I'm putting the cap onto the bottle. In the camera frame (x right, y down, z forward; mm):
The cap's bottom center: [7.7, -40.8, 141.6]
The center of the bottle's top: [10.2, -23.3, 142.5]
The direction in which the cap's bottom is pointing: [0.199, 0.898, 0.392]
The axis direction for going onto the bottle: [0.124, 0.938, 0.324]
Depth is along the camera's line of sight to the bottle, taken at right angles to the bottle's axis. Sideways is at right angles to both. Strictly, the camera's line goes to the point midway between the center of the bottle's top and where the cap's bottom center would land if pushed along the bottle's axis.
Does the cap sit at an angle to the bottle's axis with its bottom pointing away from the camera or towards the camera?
Away
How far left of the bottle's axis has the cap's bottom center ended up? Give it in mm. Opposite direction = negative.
0.7
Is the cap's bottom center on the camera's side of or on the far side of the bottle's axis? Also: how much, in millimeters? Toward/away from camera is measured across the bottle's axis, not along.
Far side, 4.8 mm
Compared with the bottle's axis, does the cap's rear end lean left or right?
Left
